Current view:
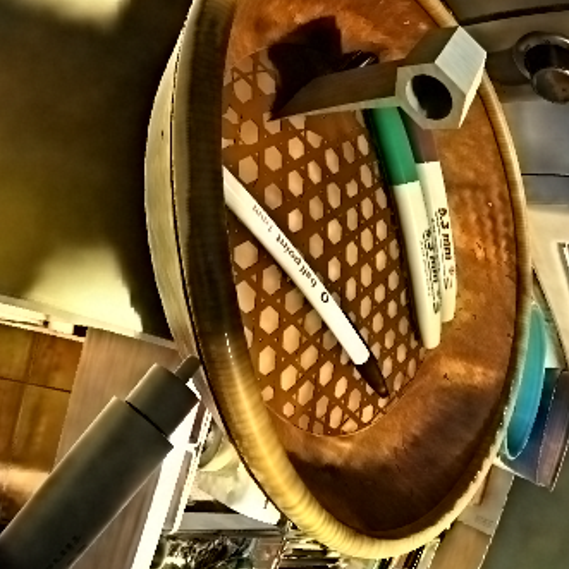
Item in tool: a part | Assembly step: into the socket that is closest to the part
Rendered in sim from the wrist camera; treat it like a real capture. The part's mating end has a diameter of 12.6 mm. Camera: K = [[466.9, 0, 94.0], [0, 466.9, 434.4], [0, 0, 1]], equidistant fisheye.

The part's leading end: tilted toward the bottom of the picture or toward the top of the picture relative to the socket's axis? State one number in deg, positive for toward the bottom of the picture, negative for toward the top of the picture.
-5

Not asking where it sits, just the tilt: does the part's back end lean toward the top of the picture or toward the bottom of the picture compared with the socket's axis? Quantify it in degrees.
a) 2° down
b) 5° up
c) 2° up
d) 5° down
d

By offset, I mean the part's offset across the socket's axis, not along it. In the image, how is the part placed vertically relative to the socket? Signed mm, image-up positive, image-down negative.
+4 mm

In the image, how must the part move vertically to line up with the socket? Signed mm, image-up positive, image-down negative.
-4 mm
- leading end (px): (197, 357)
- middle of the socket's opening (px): (429, 97)
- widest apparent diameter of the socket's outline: 53 px
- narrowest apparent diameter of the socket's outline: 38 px
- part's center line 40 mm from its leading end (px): (33, 548)
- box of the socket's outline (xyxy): [405, 74, 452, 119]
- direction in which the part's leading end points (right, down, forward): [0.65, -0.76, -0.03]
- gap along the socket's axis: 112 mm
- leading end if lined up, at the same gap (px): (223, 387)
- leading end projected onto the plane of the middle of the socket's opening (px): (417, 74)
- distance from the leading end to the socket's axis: 8 mm
